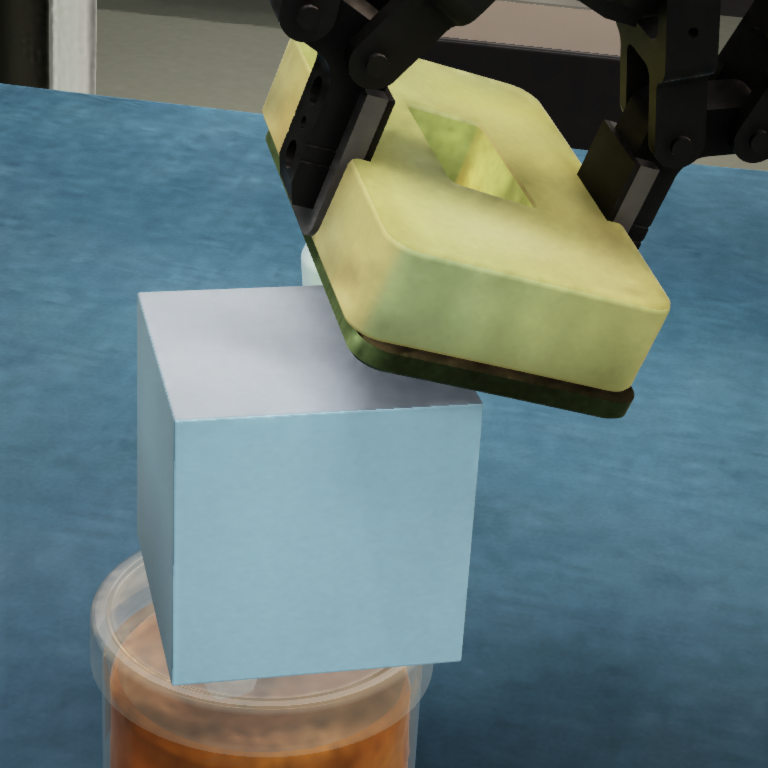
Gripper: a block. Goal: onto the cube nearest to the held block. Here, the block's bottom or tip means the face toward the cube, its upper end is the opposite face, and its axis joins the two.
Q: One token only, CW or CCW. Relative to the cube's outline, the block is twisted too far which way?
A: CCW
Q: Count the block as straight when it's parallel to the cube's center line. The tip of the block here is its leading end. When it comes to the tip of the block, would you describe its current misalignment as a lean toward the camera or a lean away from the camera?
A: Away
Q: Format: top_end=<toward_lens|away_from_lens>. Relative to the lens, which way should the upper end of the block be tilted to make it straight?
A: top_end=away_from_lens
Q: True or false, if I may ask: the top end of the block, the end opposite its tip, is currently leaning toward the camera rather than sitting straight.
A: True
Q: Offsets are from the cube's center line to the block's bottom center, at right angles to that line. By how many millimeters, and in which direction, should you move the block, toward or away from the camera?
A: 8.6 mm toward the camera
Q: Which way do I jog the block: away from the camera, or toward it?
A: toward
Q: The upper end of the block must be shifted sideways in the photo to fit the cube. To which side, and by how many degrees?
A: Left, 18°
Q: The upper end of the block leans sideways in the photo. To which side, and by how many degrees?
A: Right, 18°
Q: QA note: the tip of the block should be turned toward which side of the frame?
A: Right
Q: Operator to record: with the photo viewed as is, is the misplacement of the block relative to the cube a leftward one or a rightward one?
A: Rightward
